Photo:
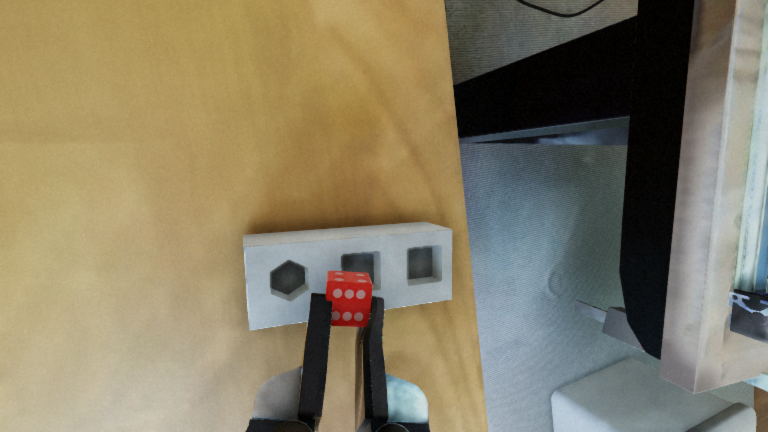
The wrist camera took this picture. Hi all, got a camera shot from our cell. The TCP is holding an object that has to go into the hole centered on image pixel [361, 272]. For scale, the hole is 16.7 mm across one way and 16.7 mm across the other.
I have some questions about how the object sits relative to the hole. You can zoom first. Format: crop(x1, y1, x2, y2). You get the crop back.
crop(240, 200, 420, 380)
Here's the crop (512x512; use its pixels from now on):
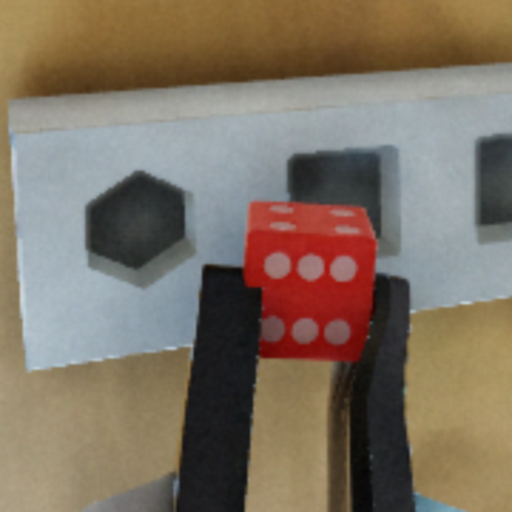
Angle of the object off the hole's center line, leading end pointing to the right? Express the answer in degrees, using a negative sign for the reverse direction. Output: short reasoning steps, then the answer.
Leading end at (302, 259)
10 mm back along its center line: (306, 285)
If it were straight, that would be at (325, 283)
The difference has a component of 18.6 px to the left
At about 8.19 px/mm, that's 18.6 / 8.19 = 2.3 mm
Its rear end leans asin(2.3 / 10) = 13° that way, so its leading end points to the right
Answer: 13
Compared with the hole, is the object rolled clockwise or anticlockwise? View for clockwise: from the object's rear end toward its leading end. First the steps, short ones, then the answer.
Across its leading end, its midline runs from (243, 256) to (361, 262)
Matched to the hole, that would run from (243, 262) to (361, 255)
So it's rolled about 7° clockwise
Answer: Clockwise
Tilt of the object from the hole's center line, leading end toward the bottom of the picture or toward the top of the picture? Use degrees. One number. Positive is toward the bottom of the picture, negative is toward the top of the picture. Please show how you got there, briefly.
Leading end at (302, 259)
10 mm back along its center line: (306, 285)
If it were straight, that would be at (325, 283)
The difference has a component of 0.1 px toward the bottom of the picture
At about 8.16 px/mm, that's 0.1 / 8.16 = 0.0 mm
Its rear end leans asin(0.0 / 10) = 0° that way
Answer: 0
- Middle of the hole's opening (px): (345, 206)
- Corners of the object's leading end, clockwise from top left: (248, 198), (366, 205), (355, 318), (239, 313)
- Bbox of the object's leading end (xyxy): [239, 198, 366, 318]
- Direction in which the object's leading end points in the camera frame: [-0.13, -0.12, 0.98]
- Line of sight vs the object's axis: 18 degrees
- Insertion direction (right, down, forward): [-0.35, -0.11, 0.93]
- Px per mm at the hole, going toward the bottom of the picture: 6.8
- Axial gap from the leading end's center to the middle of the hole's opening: 16.3 mm
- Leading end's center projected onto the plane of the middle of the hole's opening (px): (272, 226)
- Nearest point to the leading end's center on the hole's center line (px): (383, 236)
